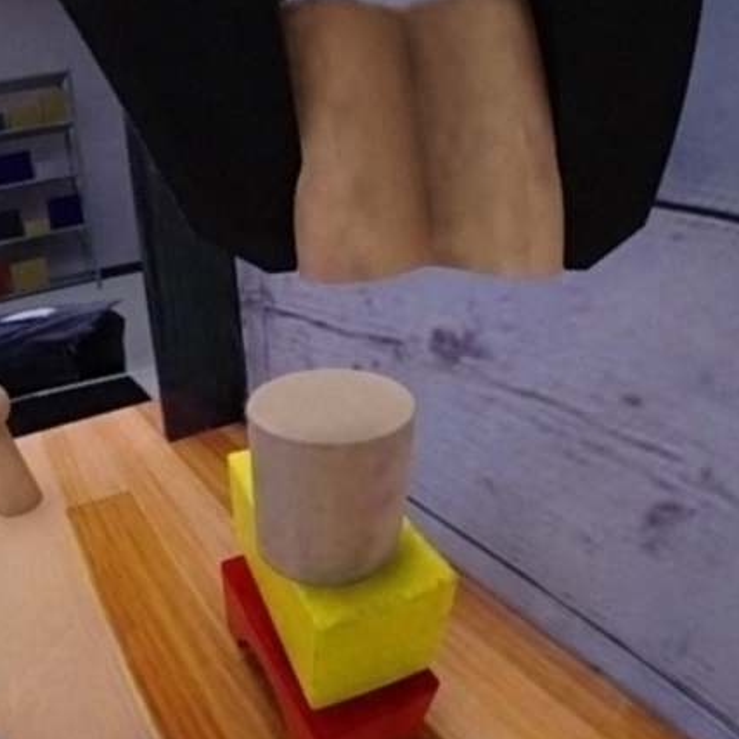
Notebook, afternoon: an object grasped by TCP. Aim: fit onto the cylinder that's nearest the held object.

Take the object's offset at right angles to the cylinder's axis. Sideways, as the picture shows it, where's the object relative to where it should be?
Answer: Too far right
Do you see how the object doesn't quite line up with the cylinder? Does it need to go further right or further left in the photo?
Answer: It needs to go further left.
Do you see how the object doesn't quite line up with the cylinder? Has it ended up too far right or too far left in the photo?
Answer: It's ended up too far right.
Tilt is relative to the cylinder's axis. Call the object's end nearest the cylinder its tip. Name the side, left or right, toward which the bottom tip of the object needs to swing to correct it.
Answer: left
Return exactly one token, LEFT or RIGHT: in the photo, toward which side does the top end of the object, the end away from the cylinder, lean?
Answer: LEFT
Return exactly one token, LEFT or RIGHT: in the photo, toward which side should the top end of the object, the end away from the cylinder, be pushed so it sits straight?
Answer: RIGHT
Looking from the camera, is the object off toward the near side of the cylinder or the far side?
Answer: Near side
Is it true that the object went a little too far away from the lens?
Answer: No
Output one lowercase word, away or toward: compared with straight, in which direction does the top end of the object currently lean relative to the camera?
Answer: toward
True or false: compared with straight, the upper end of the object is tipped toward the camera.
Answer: True
